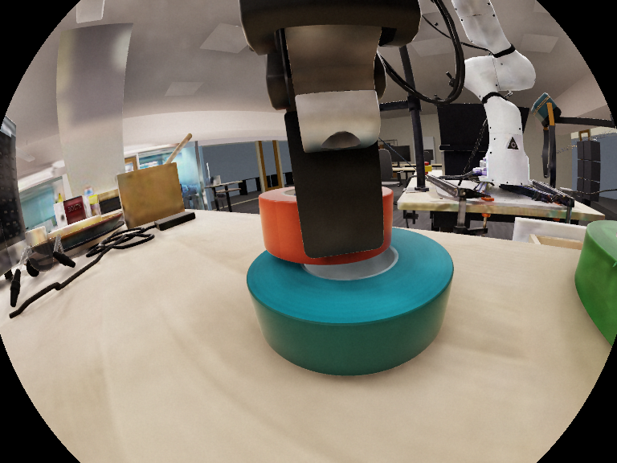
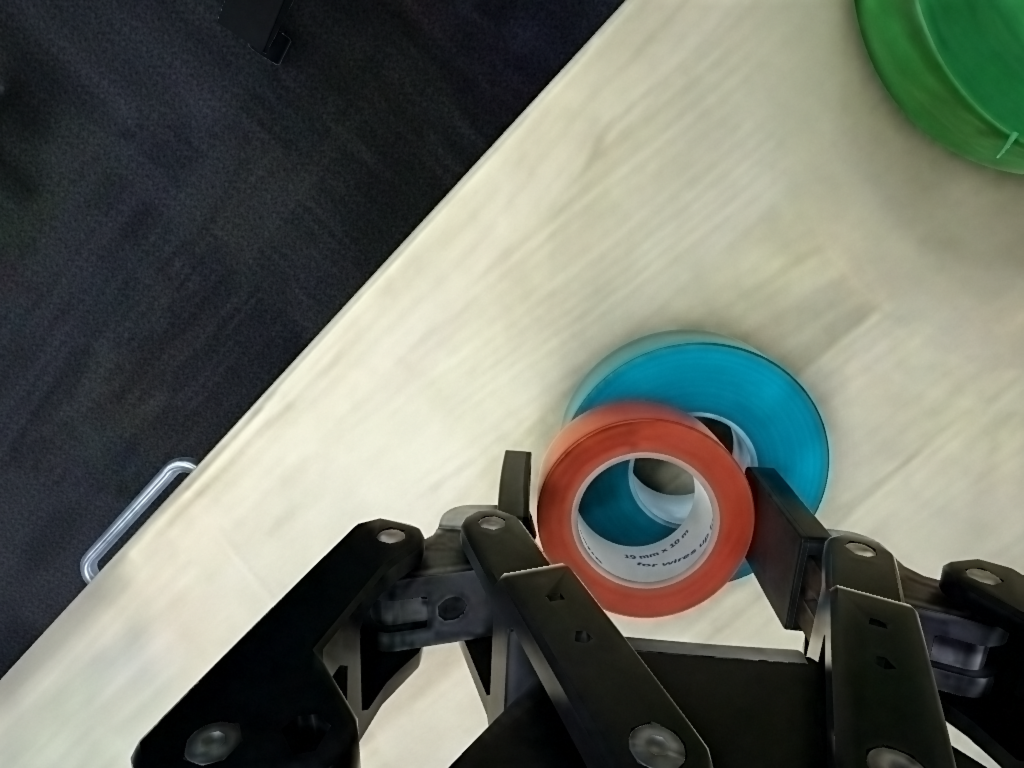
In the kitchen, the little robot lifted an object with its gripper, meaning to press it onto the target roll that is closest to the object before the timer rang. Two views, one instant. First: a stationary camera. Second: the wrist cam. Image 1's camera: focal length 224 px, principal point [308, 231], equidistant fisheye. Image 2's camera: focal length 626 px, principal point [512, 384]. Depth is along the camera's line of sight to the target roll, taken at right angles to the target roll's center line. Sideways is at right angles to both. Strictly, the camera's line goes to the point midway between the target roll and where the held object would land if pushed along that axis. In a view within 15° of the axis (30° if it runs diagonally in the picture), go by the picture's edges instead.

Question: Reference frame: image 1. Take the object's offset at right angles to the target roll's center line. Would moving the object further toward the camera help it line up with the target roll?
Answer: Yes
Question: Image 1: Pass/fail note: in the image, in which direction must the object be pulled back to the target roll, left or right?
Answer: Right
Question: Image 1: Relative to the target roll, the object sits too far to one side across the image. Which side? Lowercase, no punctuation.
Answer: left
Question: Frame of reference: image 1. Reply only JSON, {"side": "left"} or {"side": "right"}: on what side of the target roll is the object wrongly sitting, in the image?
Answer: {"side": "left"}
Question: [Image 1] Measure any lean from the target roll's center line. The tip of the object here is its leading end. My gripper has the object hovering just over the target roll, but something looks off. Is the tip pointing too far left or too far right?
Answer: Too far left.
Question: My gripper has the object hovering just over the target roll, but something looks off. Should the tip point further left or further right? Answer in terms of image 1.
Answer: Further right.
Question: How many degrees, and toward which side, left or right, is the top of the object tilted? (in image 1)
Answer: 3.7 degrees, right
